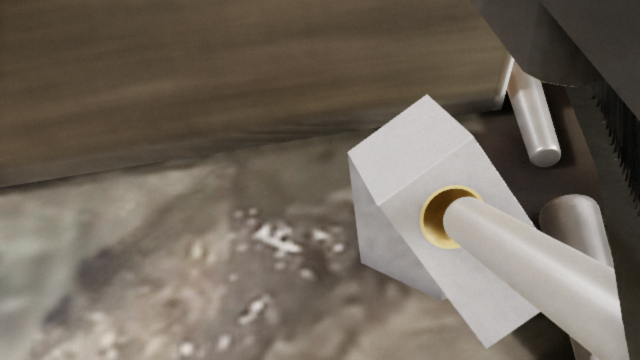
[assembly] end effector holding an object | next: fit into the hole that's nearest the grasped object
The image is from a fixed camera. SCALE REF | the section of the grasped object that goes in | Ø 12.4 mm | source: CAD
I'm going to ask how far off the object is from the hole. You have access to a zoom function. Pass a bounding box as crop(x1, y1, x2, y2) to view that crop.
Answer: crop(350, 120, 570, 340)
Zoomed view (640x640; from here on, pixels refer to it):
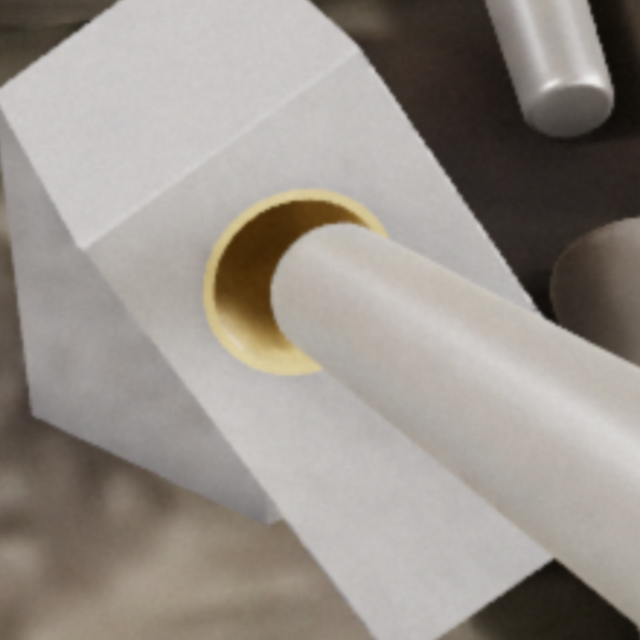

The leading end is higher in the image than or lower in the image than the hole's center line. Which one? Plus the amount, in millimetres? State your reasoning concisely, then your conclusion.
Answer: Leading end at (329, 285), hole at (300, 283)
Gap along the axis ≈ 9.5 mm
Pushed straight in, it lands at (295, 242)
Its miss has a component of 40.8 px up in the image
Scale that way ≈ 11.74 px/mm
Offset = 40.8 / 11.74 = 3.5 mm
Final answer: 3.5 mm higher

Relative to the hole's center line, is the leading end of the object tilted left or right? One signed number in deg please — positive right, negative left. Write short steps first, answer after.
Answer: Leading end at (329, 285)
30 mm back along its center line: (522, 411)
If it were straight, that would be at (461, 451)
The difference has a component of 59.6 px right
At about 14.89 px/mm, that's 59.6 / 14.89 = 4.0 mm
Its back end leans asin(4.0 / 30) = 8° that way, so its leading end points left
Final answer: -8

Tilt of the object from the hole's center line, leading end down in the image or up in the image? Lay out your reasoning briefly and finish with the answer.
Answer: Leading end at (329, 285)
30 mm back along its center line: (522, 411)
If it were straight, that would be at (461, 451)
The difference has a component of 34.0 px up in the image
At about 14.18 px/mm, that's 34.0 / 14.18 = 2.4 mm
Its back end leans asin(2.4 / 30) = 5° that way, so its leading end points down in the image
Final answer: down
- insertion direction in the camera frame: [-0.13, -0.32, 0.94]
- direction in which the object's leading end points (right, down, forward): [-0.26, -0.23, 0.94]
